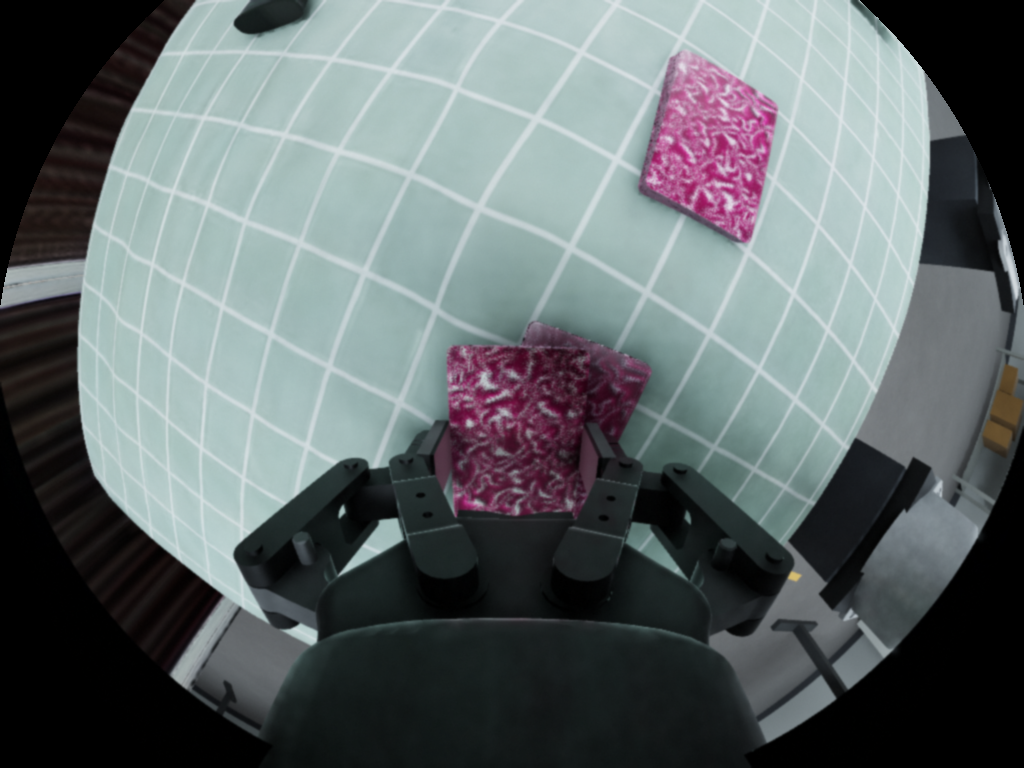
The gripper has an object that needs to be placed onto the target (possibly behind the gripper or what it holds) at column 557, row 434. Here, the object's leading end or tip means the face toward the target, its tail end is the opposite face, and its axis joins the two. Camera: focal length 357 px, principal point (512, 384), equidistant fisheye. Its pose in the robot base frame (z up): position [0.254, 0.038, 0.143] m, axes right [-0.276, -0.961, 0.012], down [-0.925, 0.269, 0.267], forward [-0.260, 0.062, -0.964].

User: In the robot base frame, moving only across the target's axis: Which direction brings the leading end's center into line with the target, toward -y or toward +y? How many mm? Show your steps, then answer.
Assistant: Move to the right ≈ 19.4 mm, along [-0.09, -1.00, 0.00]
Move away from the viewer ≈ 0.6 mm, along [-1.00, 0.09, 0.00]
y: 19.4 × -1.0 + 0.6 × 0.09 = -19.3 mm
Final answer: -y, 19.3 mm
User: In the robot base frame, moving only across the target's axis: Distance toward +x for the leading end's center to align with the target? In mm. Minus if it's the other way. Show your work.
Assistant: Move to the right ≈ 19.4 mm, along [-0.09, -1.00, 0.00]
Move away from the viewer ≈ 0.6 mm, along [-1.00, 0.09, 0.00]
x: 19.4 × -0.09 + 0.6 × -1.0 = -2.3 mm
Final answer: -2.3
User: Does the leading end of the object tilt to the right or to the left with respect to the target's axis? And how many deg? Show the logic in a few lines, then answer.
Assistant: Leading end at (515, 444)
10 mm back along its center line: (515, 454)
If it were straight, that would be at (516, 454)
The difference has a component of 0.6 px to the left
At about 2.38 px/mm, that's 0.6 / 2.38 = 0.3 mm
Its tail end leans asin(0.3 / 10) = 2° that way, so its leading end points to the right
Final answer: right, 2°
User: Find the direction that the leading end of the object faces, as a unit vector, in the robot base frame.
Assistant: [0.00, -0.02, -1.00]
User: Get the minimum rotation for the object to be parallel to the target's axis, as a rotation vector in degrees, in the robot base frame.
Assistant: [1, 0, 0]
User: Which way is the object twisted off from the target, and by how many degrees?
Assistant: Counterclockwise, 19°
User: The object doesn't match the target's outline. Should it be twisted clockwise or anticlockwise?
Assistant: clockwise
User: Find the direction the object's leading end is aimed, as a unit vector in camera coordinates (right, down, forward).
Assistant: [0.01, -0.27, 0.96]
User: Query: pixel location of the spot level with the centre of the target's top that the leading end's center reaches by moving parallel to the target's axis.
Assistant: (515, 441)
